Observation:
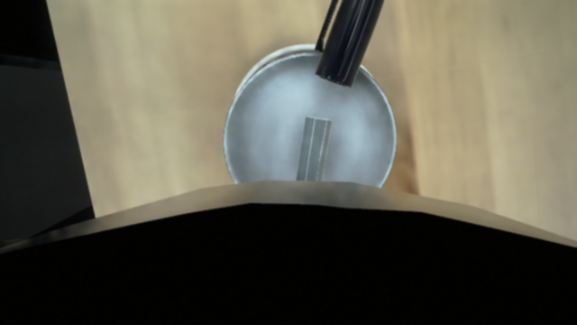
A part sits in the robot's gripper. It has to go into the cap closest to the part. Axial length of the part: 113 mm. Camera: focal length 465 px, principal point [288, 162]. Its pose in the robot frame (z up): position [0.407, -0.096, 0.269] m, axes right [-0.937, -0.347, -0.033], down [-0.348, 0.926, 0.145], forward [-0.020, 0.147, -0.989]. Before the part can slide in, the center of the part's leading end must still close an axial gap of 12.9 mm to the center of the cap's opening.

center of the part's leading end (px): [318, 118]
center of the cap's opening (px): [332, 81]
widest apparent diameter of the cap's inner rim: 31 px
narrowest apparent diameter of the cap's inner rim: 1 px
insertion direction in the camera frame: [0.35, -0.93, -0.16]
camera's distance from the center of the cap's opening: 15.5 cm
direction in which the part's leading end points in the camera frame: [0.15, -0.98, -0.16]
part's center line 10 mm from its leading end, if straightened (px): [308, 146]
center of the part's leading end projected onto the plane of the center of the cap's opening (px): [332, 81]
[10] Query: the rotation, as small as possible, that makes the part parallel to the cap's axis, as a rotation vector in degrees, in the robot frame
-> [0, 0, -12]
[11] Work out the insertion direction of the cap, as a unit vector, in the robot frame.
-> [0.00, -1.00, 0.01]
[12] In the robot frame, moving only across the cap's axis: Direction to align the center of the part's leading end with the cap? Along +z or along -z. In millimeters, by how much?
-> Hard to tell from this view: probably between 16 mm -z and 7 mm +z. A closer look or another angle would help.
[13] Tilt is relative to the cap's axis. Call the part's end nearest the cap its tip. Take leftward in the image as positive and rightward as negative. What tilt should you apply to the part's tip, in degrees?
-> -11.8°
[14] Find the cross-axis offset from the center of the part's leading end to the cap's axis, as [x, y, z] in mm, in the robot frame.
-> [0.0, 0.0, 0.0]
